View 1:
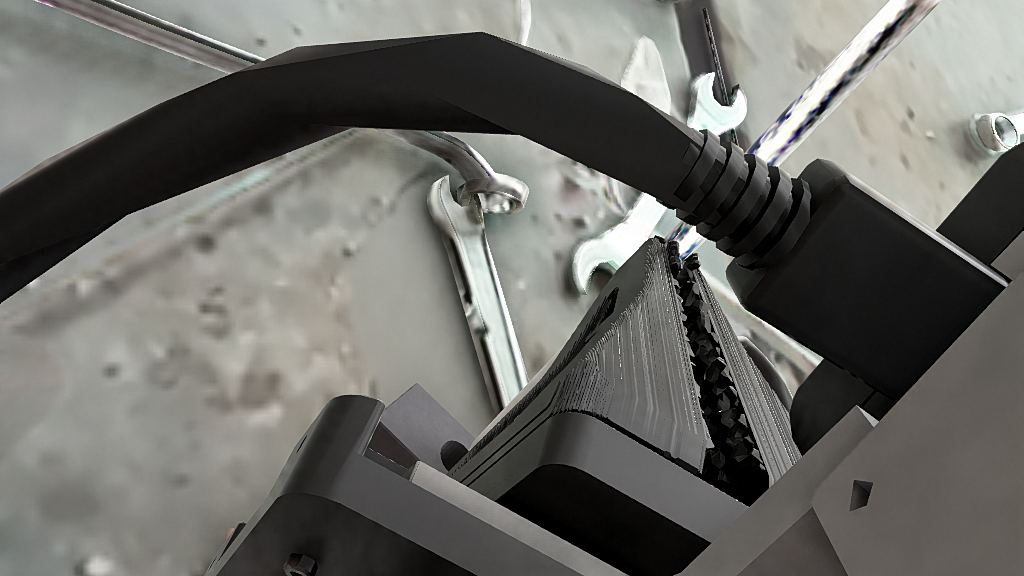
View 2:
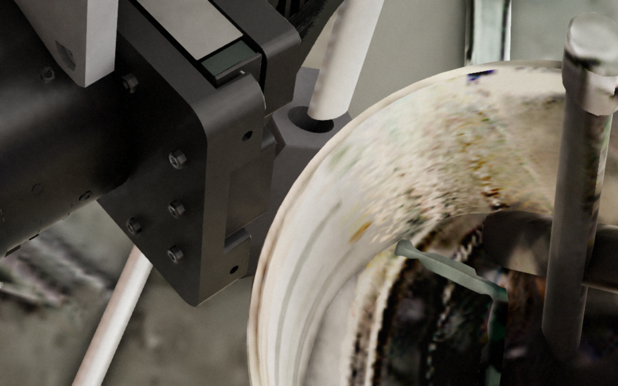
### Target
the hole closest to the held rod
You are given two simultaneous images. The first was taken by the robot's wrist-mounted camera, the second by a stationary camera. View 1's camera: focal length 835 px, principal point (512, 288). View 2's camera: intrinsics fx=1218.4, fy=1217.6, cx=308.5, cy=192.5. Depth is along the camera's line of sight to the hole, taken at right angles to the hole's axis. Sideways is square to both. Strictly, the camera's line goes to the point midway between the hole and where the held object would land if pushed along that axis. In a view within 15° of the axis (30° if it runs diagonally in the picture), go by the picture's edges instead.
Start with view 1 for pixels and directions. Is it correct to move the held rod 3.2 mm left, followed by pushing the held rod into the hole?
Not yet. Tilt the held rod's back end 20.3 degrees farther from the camera, pivoting on its leading end. Then make that move, and guide it straight in.
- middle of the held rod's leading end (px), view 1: (480, 451)
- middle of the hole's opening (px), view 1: (456, 458)
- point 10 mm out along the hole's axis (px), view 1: (479, 434)
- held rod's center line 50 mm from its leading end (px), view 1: (582, 345)
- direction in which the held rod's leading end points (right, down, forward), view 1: [-0.51, 0.62, 0.60]
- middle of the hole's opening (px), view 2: (311, 119)
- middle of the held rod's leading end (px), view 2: (327, 112)
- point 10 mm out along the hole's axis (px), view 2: (328, 96)
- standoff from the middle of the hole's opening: 6.6 mm
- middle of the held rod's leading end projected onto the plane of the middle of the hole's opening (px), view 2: (315, 127)
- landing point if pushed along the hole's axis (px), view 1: (465, 466)
